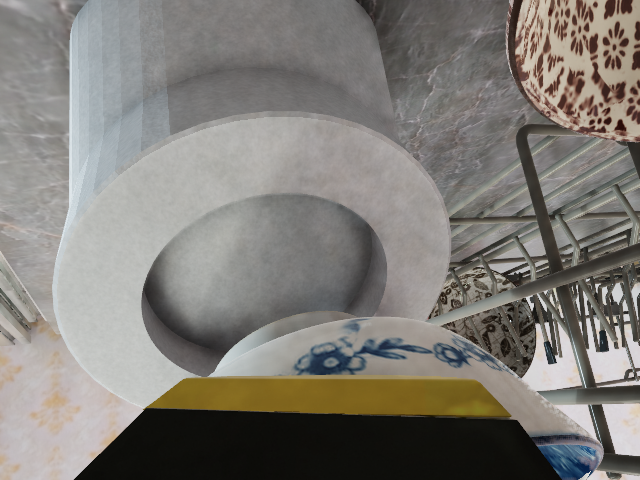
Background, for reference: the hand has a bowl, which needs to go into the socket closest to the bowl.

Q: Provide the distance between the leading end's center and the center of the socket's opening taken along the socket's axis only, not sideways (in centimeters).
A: 0.6
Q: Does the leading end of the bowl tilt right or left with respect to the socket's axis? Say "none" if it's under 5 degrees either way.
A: none
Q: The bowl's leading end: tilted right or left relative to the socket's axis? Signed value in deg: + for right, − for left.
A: -3
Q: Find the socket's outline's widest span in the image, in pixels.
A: 250
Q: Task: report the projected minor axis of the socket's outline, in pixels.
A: 183
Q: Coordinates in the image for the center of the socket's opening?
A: (271, 300)
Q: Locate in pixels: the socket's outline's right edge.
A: (387, 265)
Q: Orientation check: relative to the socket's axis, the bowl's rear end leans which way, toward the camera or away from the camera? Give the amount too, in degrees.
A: 9 degrees away
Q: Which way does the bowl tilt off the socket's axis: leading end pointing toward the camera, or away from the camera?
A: toward
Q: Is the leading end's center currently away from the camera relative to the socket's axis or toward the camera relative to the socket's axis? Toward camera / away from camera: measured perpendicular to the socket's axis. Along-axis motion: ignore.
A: away
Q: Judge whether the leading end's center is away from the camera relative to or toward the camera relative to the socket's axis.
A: away
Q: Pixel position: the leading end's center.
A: (294, 362)
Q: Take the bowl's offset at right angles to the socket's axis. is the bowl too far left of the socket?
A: no
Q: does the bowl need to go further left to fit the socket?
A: yes
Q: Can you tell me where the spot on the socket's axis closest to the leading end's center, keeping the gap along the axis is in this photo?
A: (276, 315)
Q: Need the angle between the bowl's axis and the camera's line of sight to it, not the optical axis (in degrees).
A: 60
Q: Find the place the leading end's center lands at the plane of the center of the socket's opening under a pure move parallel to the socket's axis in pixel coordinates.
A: (290, 346)
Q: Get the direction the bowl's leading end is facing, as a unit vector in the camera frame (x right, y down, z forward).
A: [-0.32, -0.68, 0.66]
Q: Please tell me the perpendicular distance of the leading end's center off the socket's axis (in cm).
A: 2.1
